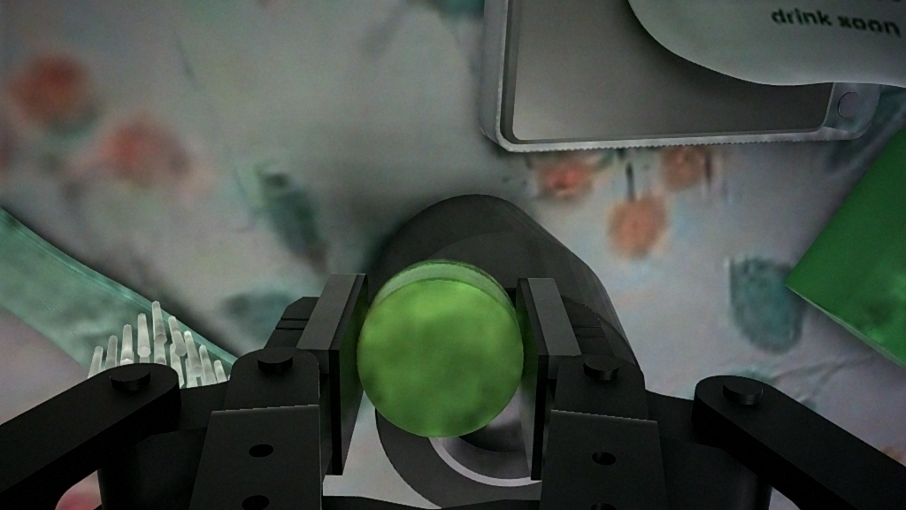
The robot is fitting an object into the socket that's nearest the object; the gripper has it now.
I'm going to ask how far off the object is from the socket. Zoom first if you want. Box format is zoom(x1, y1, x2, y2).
zoom(150, 10, 650, 510)
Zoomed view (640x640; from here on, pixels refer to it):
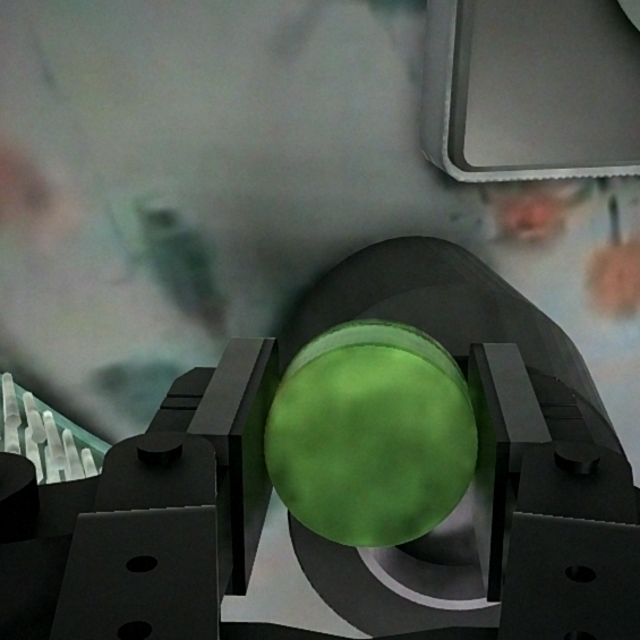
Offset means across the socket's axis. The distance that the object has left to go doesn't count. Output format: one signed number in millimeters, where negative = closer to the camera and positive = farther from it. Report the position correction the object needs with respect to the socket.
21.0
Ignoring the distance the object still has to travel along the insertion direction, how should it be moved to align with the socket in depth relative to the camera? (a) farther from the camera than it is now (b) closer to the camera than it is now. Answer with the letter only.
a
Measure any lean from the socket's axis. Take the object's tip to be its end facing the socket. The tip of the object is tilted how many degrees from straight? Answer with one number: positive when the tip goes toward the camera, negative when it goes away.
-10.3°
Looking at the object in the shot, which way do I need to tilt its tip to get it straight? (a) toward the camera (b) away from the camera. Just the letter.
a
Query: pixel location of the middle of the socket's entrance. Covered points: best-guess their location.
(460, 517)
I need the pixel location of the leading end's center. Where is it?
(373, 415)
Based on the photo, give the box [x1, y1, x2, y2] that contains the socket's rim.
[361, 428, 560, 600]
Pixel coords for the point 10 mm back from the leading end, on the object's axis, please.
(371, 434)
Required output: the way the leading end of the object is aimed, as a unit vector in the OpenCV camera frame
[0.01, -0.18, 0.98]
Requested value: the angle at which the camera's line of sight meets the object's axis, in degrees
16.0
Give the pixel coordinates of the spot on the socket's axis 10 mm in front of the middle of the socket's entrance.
(464, 552)
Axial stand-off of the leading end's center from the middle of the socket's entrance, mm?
3.8 mm
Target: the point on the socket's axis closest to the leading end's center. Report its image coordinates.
(462, 529)
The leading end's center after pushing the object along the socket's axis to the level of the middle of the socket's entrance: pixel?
(373, 404)
